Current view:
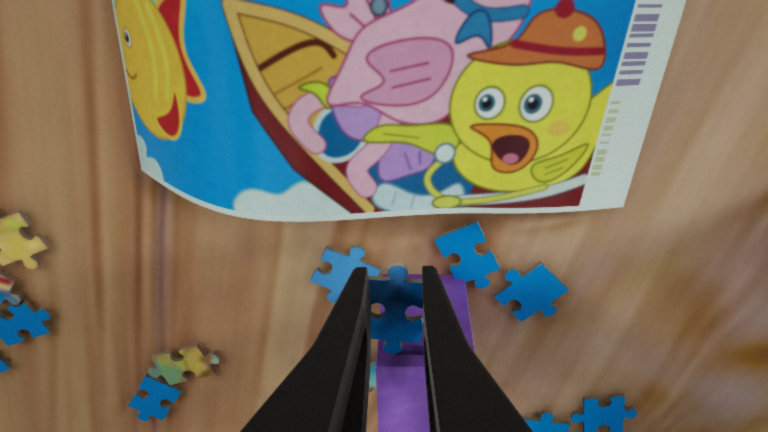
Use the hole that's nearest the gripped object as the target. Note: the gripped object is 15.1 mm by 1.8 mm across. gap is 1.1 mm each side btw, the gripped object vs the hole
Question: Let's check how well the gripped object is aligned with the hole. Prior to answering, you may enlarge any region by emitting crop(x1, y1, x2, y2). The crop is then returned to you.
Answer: crop(290, 210, 510, 430)
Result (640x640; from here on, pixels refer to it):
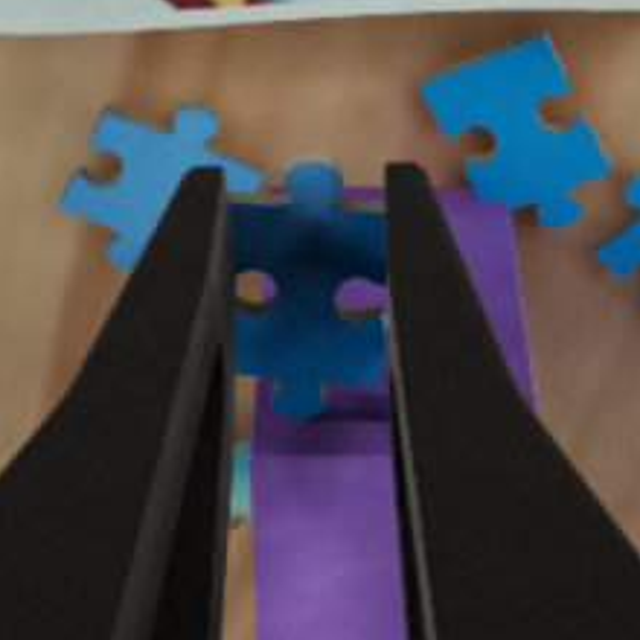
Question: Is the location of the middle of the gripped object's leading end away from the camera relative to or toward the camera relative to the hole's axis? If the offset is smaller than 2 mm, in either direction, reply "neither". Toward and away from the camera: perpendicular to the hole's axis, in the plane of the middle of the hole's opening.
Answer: toward
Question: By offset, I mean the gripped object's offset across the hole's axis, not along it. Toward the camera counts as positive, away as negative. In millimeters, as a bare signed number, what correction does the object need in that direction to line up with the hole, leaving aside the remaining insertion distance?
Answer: -3
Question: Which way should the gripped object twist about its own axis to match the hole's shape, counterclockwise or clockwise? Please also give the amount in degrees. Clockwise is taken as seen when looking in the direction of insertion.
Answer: counterclockwise, 1°
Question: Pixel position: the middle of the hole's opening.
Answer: [396, 407]
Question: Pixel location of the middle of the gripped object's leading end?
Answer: [298, 411]
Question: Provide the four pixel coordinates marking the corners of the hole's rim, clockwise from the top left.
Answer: [308, 392], [483, 394], [486, 422], [308, 420]
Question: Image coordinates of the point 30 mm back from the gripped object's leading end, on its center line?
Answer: [315, 157]
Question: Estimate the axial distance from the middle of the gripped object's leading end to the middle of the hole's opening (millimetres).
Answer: 2 mm
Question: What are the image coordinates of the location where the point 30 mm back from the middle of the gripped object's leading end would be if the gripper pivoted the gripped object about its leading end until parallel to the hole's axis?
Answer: [292, 154]
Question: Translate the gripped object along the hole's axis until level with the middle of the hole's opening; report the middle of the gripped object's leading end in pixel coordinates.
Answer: [298, 427]
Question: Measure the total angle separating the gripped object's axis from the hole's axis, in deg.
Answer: 4°
